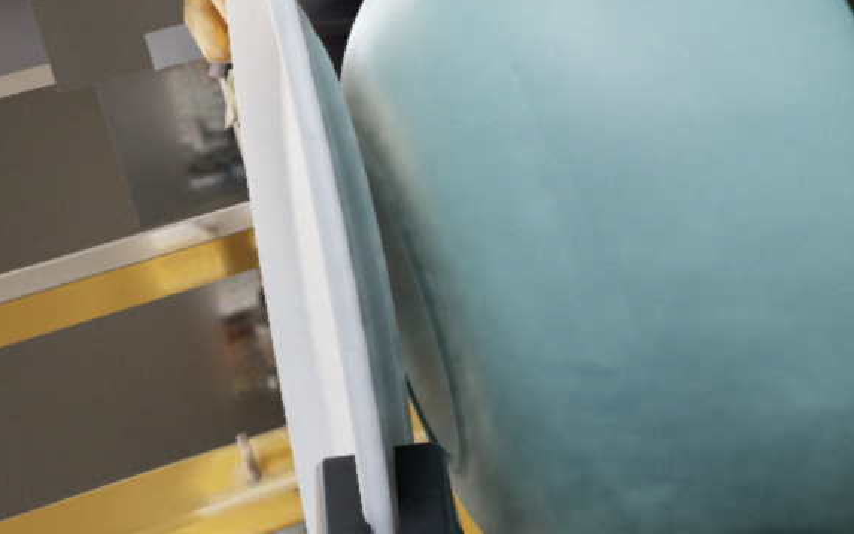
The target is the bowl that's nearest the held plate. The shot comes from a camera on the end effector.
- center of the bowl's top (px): (399, 310)
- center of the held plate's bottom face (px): (351, 326)
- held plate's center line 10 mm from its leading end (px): (305, 334)
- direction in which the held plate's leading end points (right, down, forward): [0.97, -0.16, 0.20]
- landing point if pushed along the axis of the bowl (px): (397, 311)
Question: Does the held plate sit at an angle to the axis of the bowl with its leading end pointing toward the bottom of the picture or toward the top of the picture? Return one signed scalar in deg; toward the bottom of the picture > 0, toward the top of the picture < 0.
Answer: 8
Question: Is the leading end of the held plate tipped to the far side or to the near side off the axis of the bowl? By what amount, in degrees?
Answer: far side, 1 degree
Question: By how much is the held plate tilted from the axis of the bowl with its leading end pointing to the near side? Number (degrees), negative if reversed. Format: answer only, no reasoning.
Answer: -1
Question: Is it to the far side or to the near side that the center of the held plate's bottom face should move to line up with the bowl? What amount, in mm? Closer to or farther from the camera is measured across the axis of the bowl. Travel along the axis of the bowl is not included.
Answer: Can't tell exactly from this view: somewhere between 8.0 mm to the near side and 2.0 mm to the far side. A closer look or another angle would help.
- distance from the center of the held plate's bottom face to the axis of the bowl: 4.1 mm
